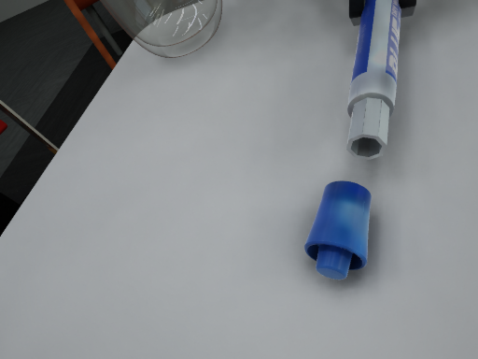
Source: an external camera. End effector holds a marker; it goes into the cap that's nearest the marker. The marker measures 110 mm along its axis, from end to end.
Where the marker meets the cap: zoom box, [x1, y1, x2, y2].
[258, 50, 478, 270]
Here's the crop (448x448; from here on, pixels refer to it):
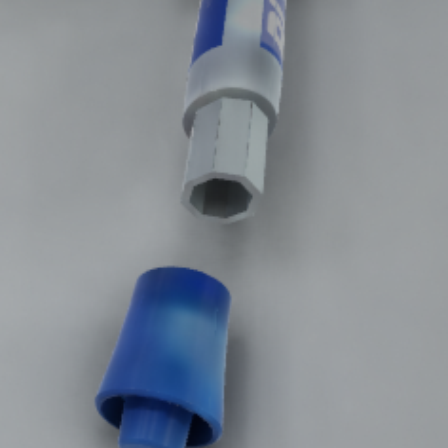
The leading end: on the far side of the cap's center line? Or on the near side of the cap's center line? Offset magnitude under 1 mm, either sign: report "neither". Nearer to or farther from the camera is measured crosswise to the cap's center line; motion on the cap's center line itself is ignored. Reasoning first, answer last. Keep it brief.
Leading end at [220, 198], cap at [181, 294]
Gap along the axis ≈ 13.4 mm
Pushed straight in, it lands at [207, 262]
Its miss has a component of 35.5 px to the near side
Scale that way ≈ 3.47 px/mm
Offset = 35.5 / 3.47 = 10.2 mm
So: near side
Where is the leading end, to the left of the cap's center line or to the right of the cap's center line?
right
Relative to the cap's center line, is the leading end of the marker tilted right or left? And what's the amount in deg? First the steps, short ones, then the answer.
Leading end at [220, 198]
50 mm back along its center line: [240, 21]
If it were straight, that would be at [254, 17]
The difference has a component of 13.6 px left
At about 5.19 px/mm, that's 13.6 / 5.19 = 2.6 mm
Its back end leans asin(2.6 / 50) = 3° that way, so its leading end points right
So: 3 degrees right
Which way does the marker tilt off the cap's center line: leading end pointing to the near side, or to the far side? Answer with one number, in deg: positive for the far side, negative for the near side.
-1
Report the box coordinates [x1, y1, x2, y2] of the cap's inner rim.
[139, 269, 226, 317]
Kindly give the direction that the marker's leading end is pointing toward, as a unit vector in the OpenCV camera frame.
[-0.30, 0.79, -0.53]
